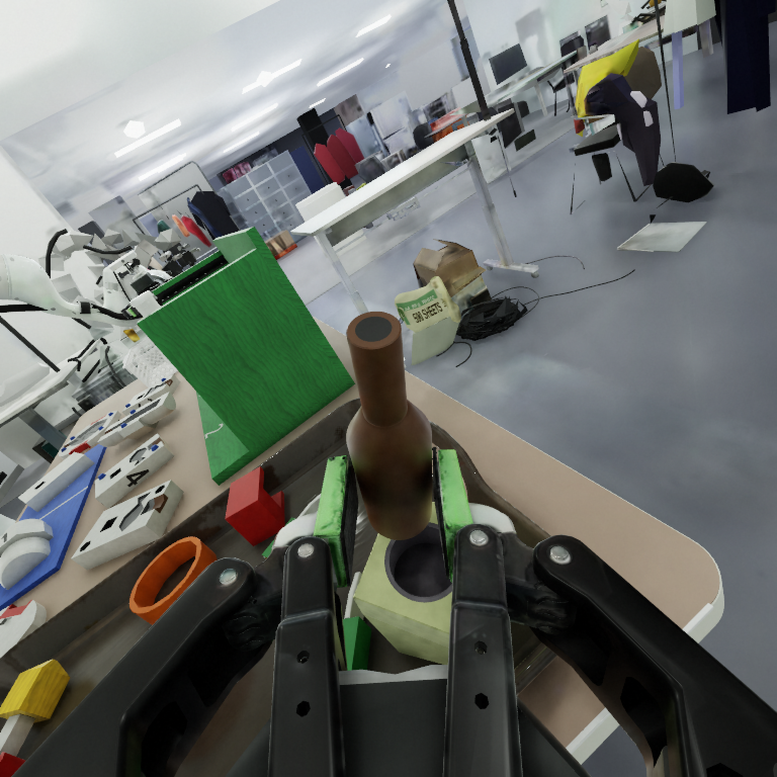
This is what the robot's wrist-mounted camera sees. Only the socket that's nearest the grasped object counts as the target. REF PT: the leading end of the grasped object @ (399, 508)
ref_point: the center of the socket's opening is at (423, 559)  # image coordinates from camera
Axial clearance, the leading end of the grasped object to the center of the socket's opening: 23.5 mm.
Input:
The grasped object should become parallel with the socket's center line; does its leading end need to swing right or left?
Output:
right

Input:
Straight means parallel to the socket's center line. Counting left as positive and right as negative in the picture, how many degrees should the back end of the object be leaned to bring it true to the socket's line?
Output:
2°

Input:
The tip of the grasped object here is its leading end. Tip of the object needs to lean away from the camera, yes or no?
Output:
No

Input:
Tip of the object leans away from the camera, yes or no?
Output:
Yes

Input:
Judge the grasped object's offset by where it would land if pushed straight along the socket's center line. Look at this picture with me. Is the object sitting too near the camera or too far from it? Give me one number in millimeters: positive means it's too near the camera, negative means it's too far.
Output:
-14.9 mm

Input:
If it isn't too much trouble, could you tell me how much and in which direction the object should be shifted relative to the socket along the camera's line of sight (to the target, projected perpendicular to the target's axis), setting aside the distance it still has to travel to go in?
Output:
14.9 mm toward the camera

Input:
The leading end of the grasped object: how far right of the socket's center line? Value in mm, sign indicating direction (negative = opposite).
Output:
-6.4
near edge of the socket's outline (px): (431, 596)
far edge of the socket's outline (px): (417, 526)
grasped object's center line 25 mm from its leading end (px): (395, 481)
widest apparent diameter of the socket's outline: 71 px
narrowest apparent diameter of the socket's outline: 69 px
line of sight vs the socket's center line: 20 degrees
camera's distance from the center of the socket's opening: 20.5 cm
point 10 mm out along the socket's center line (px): (422, 551)
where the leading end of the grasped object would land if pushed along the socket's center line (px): (404, 530)
